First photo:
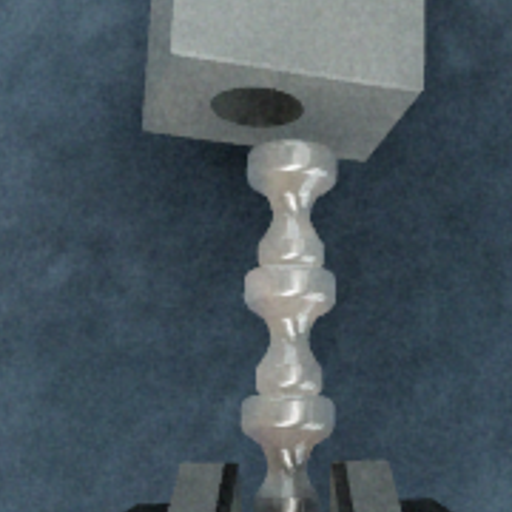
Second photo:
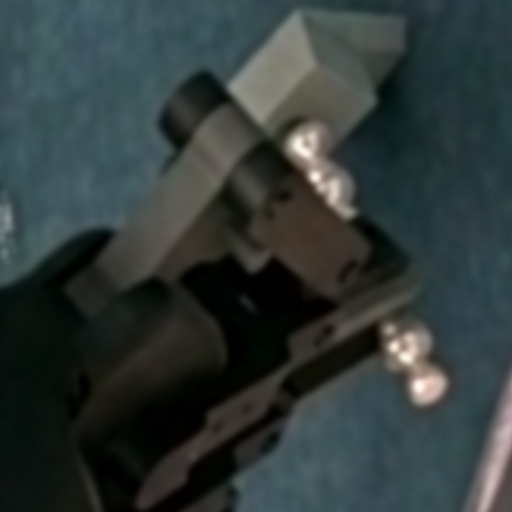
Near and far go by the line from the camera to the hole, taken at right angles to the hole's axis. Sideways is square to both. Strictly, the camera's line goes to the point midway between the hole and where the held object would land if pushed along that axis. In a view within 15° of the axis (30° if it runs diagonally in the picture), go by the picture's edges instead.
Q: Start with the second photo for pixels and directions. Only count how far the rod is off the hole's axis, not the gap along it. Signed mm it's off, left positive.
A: -2.9 mm
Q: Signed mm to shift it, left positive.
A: 2.9 mm
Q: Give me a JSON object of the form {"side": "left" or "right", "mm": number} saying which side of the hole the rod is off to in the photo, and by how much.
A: {"side": "right", "mm": 2.9}
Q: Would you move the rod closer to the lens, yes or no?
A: No
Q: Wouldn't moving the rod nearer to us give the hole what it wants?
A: No
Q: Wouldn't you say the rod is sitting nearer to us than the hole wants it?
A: Yes
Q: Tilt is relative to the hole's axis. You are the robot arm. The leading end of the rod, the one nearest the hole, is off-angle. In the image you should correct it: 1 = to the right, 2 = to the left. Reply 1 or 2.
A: 1
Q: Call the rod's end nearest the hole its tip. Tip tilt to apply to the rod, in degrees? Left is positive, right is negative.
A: -5°
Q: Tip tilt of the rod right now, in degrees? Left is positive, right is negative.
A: +5°
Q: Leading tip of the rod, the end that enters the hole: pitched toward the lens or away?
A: Toward the lens
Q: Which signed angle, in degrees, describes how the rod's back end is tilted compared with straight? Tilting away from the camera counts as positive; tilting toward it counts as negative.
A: +3°
